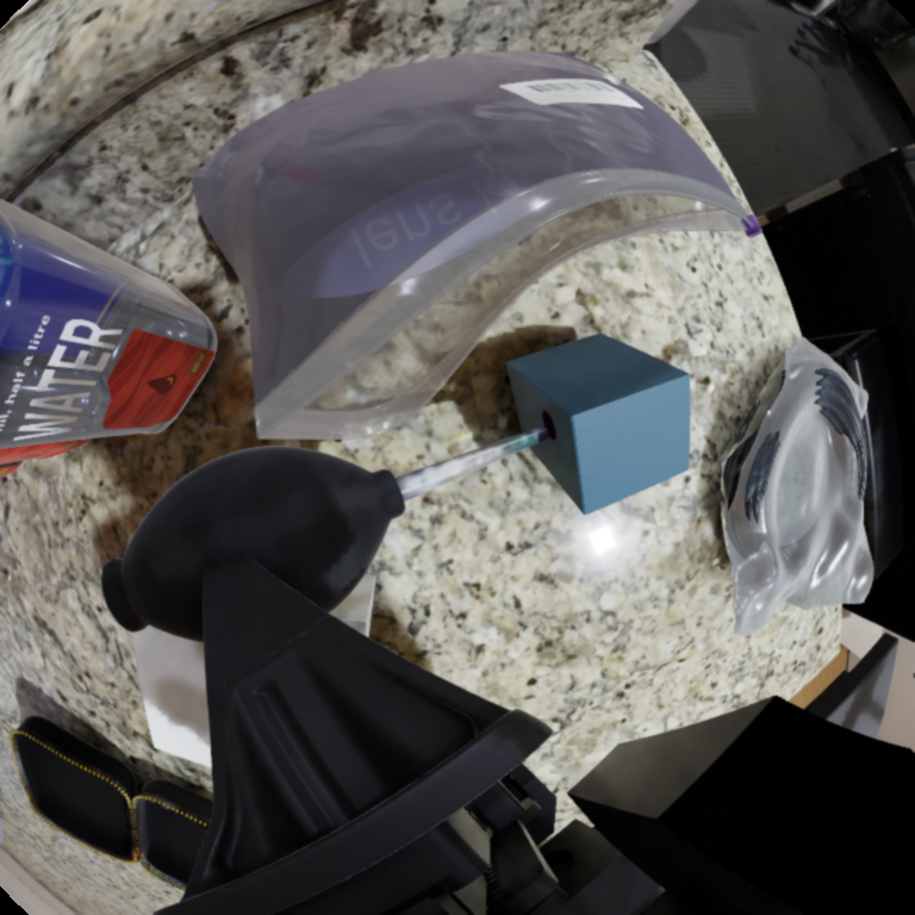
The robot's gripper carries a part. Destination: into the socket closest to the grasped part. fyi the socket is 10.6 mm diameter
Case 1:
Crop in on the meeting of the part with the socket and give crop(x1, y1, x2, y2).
crop(450, 390, 590, 530)
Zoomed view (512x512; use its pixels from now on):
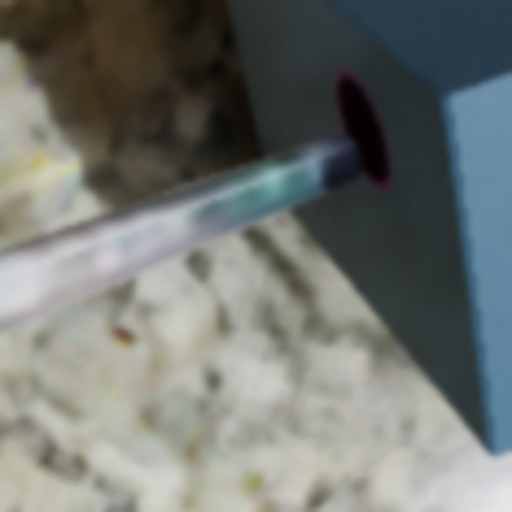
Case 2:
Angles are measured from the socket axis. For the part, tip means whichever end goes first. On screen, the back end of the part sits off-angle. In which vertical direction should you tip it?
Up
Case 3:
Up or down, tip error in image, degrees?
Up 2°
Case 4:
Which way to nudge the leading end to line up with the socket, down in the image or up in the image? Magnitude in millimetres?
Up, 1.7 mm
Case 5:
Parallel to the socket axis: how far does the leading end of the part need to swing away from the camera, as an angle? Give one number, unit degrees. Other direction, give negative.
-15
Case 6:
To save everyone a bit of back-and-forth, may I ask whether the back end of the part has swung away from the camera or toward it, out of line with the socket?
Toward
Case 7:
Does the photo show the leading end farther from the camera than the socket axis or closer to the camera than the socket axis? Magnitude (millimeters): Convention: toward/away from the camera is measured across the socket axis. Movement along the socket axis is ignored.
Farther, 1.8 mm
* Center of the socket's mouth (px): (362, 130)
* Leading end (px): (355, 152)
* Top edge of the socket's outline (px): (342, 75)
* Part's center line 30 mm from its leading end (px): (72, 264)
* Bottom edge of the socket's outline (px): (382, 185)
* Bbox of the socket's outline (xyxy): [338, 75, 388, 184]
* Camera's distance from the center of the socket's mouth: 14.7 cm
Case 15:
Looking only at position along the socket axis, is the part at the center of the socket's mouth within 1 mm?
Yes
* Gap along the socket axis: 0.9 mm
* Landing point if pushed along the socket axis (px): (364, 149)
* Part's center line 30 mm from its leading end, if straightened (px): (51, 261)
